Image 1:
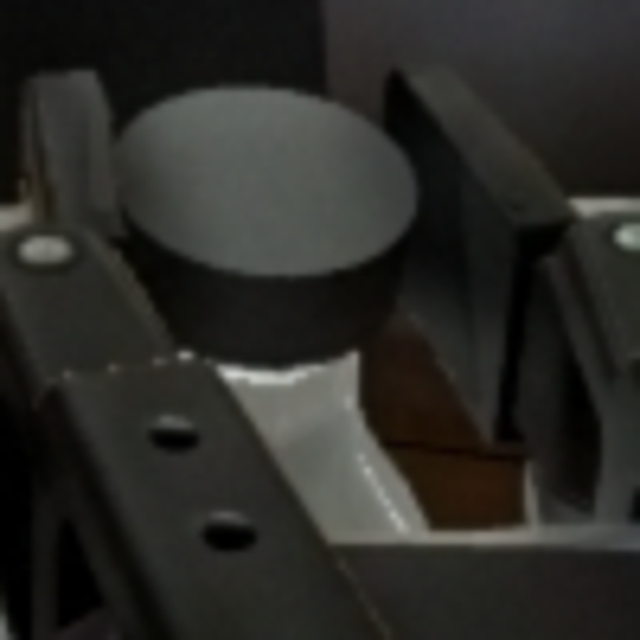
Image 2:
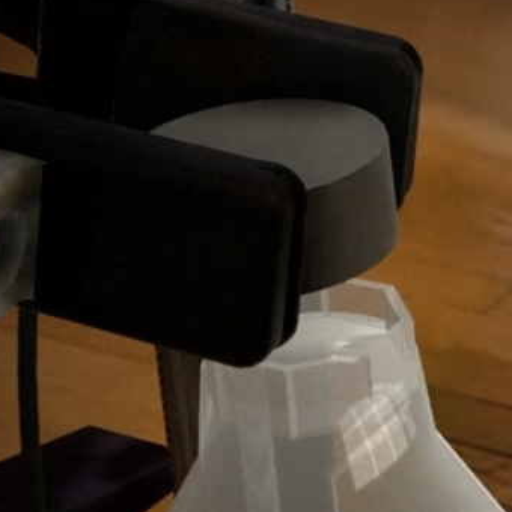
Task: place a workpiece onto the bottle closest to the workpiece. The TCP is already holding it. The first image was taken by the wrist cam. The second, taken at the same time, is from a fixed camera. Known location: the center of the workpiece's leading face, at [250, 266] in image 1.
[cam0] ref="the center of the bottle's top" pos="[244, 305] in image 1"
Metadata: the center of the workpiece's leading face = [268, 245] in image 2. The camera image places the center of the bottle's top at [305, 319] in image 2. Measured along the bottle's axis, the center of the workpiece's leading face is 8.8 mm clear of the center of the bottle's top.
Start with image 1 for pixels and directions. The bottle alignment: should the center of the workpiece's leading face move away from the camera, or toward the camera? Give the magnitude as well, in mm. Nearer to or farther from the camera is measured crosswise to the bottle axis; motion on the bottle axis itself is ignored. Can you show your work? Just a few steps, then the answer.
Image 1: leading end at [250, 266], bottle at [244, 305]
Image 2: leading end at [268, 245], bottle at [305, 319]
Let g be the gap along the axis, d the offset away from image 1's camera, and s the offset to the right in image 1
s ≈ 0.2 mm
In image 1 it looks 4.1 mm out along the axis: 0.76 g + 0.65 d = 4.1
In image 2 it looks 8.9 mm out along the axis: 0.89 g - 0.28 d - 0.35 s = 8.9
Solving: g = 8.8 mm, d = -4.0 mm
=> Away, 4.0 mm

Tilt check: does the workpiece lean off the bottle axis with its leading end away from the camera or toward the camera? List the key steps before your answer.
Leading end at [250, 266]
10 mm back along its center line: [259, 189]
If it were straight, that would be at [258, 187]
The difference has a component of 2.2 px toward the camera
At about 5.99 px/mm, that's 2.2 / 5.99 = 0.4 mm
Its rear end leans asin(0.4 / 10) = 2° that way, so its leading end points away from the camera
=> Away

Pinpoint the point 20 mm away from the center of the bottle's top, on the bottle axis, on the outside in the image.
[259, 153]

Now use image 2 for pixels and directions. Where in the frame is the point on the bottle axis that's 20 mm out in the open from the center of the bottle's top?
[290, 159]

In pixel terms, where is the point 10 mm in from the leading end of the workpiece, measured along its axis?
[257, 164]

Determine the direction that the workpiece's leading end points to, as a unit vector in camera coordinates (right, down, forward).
[0.06, 0.91, 0.41]

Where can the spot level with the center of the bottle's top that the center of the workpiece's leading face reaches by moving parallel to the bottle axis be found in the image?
[275, 313]

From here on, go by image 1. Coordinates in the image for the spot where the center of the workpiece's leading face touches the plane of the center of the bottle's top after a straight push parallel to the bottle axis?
[244, 331]
